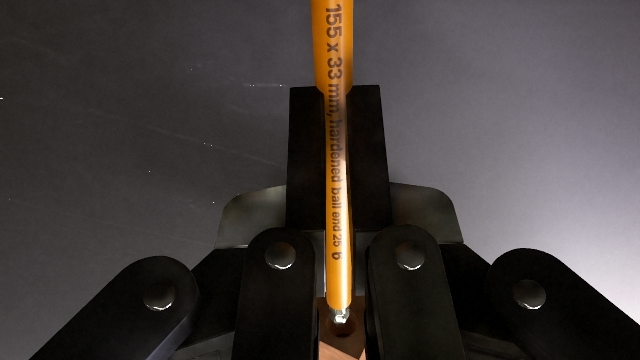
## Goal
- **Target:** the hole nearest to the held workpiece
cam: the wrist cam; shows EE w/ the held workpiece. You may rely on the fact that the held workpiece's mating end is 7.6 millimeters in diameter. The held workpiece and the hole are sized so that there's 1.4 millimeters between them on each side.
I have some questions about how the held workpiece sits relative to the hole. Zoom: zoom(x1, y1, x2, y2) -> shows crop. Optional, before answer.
zoom(280, 250, 390, 360)
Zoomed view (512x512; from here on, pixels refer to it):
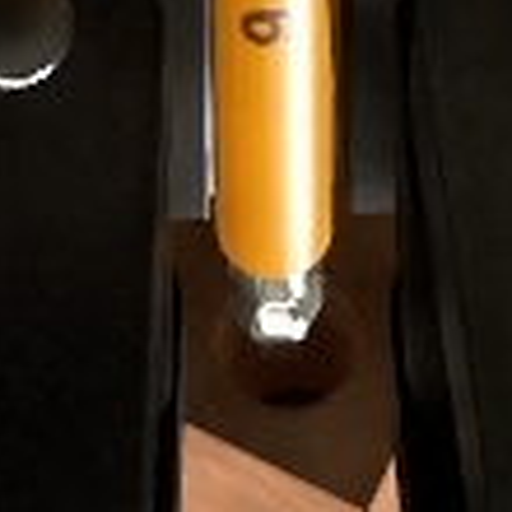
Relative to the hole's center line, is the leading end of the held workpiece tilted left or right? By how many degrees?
left, 1 degree
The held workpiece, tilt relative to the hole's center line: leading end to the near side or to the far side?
near side
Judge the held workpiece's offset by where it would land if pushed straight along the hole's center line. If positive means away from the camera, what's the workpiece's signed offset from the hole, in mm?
-2 mm
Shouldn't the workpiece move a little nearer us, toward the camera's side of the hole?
No
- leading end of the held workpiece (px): (276, 311)
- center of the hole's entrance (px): (287, 337)
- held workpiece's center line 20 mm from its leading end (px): (273, 164)
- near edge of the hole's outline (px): (291, 408)
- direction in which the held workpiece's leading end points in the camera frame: [0.03, 0.63, 0.78]
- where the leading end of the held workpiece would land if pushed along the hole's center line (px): (278, 361)
